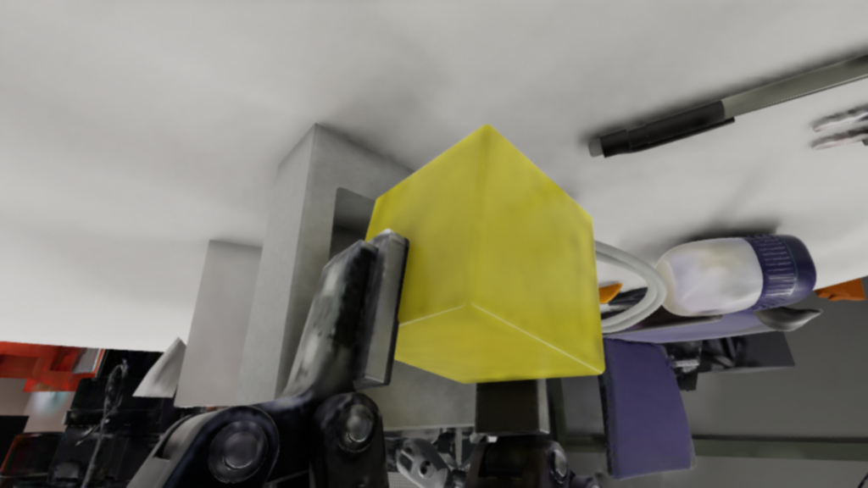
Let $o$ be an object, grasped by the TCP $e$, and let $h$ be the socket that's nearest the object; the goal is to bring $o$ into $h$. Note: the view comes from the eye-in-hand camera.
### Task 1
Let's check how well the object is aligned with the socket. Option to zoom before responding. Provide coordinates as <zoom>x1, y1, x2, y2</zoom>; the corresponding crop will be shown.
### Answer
<zoom>180, 118, 550, 488</zoom>
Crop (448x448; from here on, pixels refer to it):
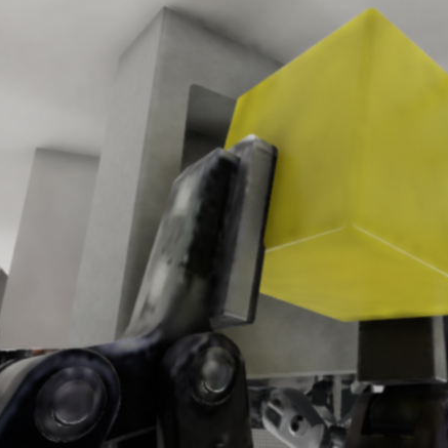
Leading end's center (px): [290, 210]
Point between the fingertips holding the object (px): [329, 192]
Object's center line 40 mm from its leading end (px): [406, 170]
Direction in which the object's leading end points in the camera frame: [-0.66, 0.30, 0.69]
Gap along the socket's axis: 18.7 mm
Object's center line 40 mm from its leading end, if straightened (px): [407, 171]
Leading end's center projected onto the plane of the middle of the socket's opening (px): [251, 223]
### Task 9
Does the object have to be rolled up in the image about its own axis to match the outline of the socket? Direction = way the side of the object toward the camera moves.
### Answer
No
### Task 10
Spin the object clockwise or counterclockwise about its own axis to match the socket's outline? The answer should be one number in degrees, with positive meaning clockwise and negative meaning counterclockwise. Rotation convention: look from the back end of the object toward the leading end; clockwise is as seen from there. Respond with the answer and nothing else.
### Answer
-12
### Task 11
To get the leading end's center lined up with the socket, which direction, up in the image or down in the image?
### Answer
Up
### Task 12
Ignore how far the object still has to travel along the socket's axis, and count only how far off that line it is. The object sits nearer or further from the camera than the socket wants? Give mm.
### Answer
Nearer, 7.8 mm.
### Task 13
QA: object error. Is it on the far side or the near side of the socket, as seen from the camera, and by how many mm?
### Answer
Near side, 7.8 mm
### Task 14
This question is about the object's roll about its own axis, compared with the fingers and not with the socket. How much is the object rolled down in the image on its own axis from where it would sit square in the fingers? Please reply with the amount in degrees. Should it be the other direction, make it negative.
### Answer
-1
